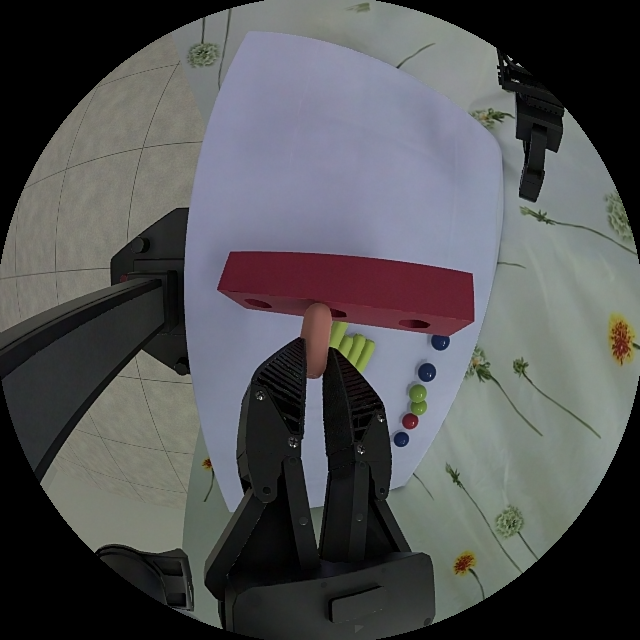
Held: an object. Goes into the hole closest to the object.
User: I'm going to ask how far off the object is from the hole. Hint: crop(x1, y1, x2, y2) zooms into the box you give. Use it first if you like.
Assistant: crop(260, 250, 400, 390)
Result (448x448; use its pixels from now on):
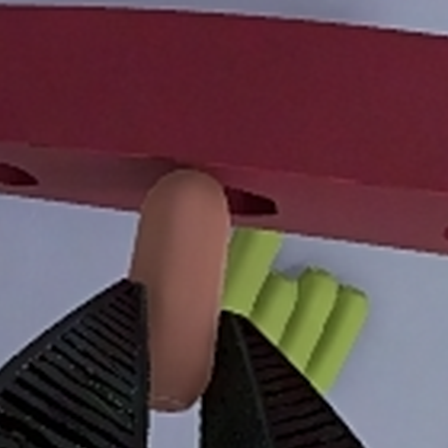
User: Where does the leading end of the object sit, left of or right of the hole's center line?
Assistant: left
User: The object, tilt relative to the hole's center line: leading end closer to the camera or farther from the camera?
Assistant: farther
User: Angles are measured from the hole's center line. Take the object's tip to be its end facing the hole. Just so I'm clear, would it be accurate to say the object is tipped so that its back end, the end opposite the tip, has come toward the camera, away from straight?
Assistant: Yes
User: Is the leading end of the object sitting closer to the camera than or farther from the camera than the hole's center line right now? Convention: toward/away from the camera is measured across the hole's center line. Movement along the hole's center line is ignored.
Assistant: closer
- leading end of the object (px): (191, 185)
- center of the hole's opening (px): (227, 201)
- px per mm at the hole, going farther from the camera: 1.0
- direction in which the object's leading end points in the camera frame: [0.13, -0.85, 0.50]
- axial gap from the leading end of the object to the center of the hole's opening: 0.0018 m
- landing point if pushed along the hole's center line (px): (193, 177)
